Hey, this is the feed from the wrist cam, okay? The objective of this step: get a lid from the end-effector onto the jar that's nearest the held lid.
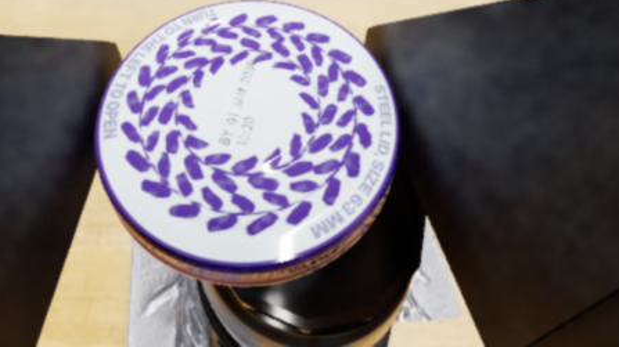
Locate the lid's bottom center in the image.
[249, 123]
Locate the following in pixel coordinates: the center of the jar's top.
[310, 191]
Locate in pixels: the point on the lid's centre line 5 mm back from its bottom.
[248, 112]
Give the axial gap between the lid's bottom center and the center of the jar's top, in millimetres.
22.7 mm
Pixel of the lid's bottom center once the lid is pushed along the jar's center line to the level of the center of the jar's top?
[252, 162]
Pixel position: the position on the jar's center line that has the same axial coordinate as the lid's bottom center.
[319, 156]
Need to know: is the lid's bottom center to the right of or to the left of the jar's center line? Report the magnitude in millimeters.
left, 16.3 mm
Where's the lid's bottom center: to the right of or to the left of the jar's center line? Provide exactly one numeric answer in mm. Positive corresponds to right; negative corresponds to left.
-16.3
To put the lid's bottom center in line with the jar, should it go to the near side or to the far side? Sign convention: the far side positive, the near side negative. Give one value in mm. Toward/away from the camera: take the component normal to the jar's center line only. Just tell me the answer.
-6.7
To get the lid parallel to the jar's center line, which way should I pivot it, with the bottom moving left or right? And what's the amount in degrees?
0°
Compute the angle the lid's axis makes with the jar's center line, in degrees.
1°
